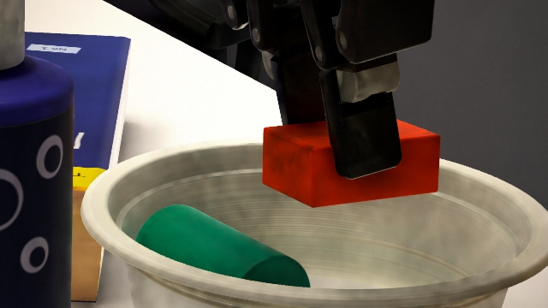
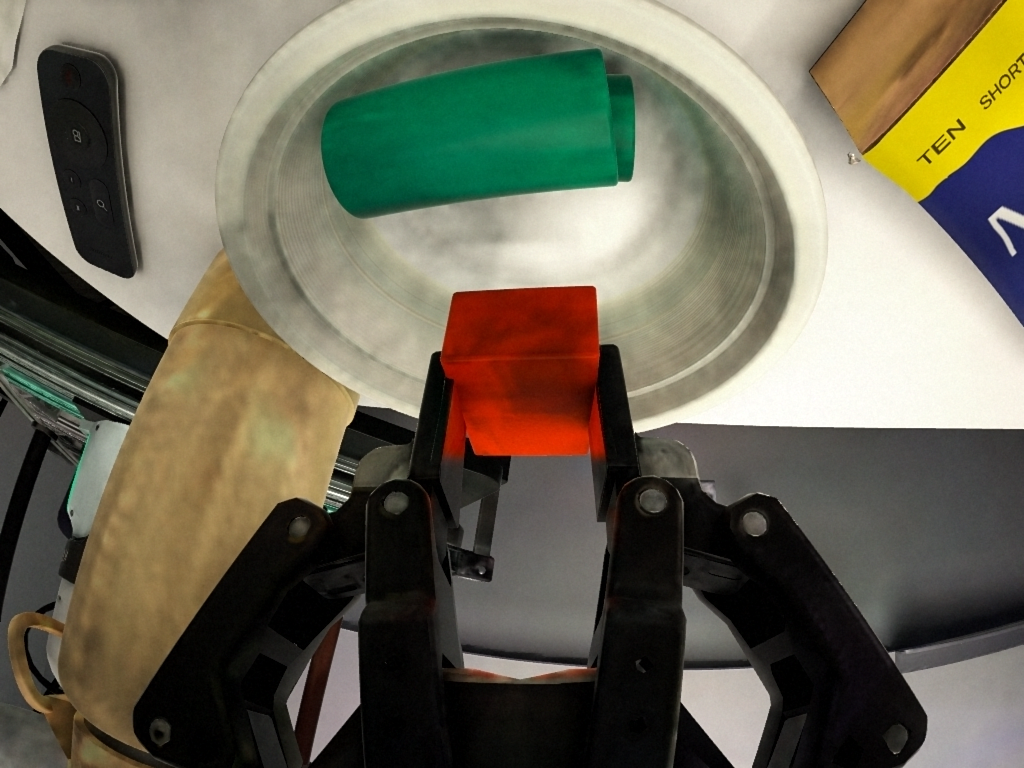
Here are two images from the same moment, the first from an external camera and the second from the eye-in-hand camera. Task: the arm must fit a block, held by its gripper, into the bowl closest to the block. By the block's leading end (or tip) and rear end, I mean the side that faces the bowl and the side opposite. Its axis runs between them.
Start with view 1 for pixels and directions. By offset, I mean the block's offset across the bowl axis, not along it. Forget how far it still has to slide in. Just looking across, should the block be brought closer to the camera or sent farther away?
closer

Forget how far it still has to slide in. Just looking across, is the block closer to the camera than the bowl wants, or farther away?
farther away

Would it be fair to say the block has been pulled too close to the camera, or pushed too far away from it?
pushed

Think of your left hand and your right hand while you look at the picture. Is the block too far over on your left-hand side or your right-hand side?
It's too far over on the right-hand side.

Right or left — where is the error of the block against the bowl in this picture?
Right

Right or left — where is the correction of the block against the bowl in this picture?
Left

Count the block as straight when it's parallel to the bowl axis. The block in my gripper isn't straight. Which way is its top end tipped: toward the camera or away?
Away from the camera.

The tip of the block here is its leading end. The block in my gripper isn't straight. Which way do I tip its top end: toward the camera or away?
Toward the camera.

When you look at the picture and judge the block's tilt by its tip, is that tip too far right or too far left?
The tip is too far right.

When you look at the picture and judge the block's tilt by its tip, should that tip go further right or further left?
The tip should go further left.

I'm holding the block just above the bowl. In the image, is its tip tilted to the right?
Yes
